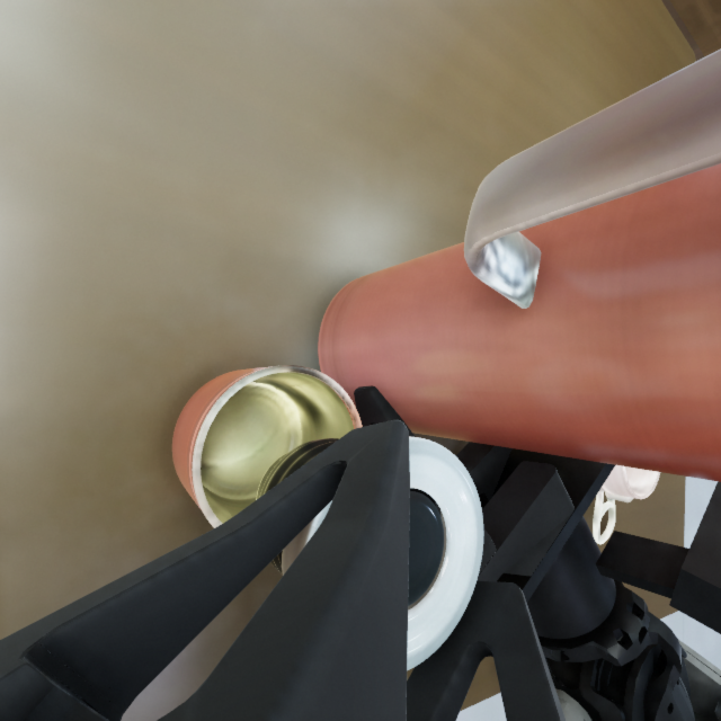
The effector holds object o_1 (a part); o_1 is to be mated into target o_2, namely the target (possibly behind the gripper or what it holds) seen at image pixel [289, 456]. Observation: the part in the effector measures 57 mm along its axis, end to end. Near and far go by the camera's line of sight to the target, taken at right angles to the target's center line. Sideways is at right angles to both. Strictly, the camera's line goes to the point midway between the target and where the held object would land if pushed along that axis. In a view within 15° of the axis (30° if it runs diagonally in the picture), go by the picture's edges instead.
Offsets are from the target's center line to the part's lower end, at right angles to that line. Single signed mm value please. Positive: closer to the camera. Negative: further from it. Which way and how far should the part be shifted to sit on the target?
8.3

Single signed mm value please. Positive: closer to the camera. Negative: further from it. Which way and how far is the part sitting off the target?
-8.3

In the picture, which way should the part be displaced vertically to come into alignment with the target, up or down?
Up

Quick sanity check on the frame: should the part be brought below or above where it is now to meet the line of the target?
Above
